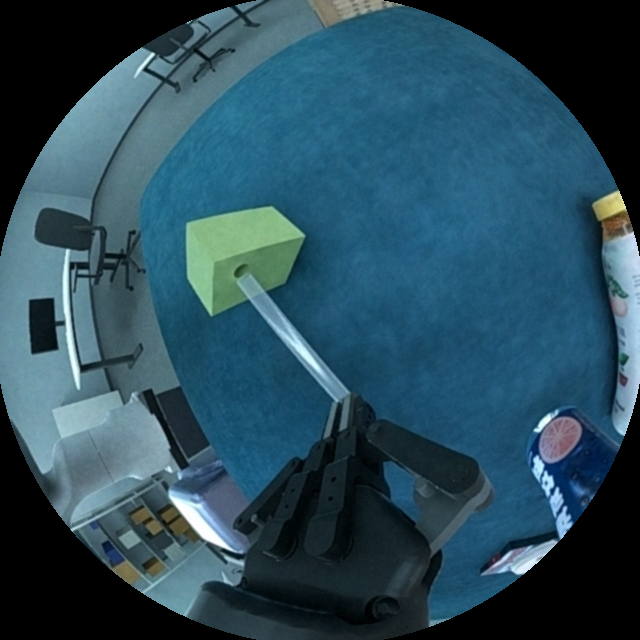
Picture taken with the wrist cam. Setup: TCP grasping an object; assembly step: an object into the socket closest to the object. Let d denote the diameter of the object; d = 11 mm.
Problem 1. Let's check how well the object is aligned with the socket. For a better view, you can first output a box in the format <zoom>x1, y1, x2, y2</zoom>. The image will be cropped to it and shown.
<zoom>210, 230, 310, 330</zoom>
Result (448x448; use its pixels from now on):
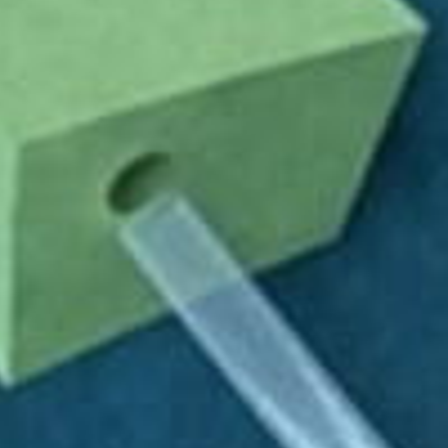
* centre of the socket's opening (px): x=141, y=183
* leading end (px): x=149, y=215
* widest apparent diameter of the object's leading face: 75 px
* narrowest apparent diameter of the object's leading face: 24 px
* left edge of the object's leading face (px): x=120, y=239
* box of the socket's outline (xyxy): [106, 151, 175, 214]
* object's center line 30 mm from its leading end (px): x=274, y=371
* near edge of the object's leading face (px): x=141, y=205
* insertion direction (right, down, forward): [-0.66, -0.72, 0.20]
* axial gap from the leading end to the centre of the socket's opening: 3.1 mm
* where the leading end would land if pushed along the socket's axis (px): x=138, y=201
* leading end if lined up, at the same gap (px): x=152, y=196
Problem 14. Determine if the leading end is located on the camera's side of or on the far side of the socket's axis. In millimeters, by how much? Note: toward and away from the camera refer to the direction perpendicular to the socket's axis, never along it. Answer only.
far side, 3.3 mm
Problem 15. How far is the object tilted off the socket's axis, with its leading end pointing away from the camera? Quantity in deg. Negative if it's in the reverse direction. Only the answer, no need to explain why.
-14
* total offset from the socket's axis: 3.9 mm
